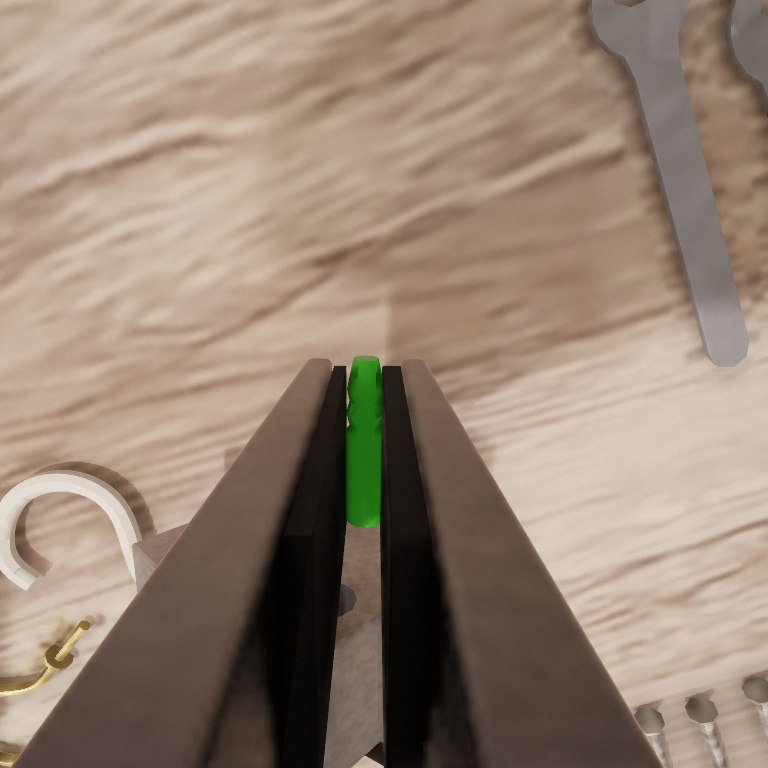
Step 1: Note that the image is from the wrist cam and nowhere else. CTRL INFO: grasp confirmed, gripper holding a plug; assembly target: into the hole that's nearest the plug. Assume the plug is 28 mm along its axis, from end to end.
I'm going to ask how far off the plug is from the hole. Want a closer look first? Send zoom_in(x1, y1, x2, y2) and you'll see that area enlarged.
zoom_in(150, 280, 540, 670)
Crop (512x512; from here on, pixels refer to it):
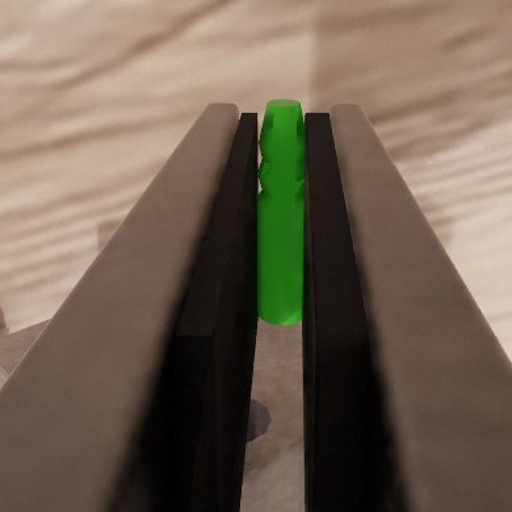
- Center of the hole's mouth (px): (234, 419)
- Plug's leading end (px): (282, 311)
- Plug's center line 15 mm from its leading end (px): (283, 204)
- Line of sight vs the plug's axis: 60°
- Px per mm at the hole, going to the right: 8.0
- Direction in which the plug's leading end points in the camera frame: [-0.01, 0.96, 0.28]
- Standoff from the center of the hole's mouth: 11.5 mm
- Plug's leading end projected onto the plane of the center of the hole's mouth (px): (281, 388)
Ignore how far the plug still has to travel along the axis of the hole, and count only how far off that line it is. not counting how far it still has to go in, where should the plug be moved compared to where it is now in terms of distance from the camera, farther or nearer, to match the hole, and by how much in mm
nearer, 6.1 mm
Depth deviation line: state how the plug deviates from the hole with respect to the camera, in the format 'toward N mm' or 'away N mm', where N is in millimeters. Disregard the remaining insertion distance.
away 6.1 mm
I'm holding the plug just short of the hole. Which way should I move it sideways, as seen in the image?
Left.
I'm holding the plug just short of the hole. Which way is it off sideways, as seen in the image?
Right.
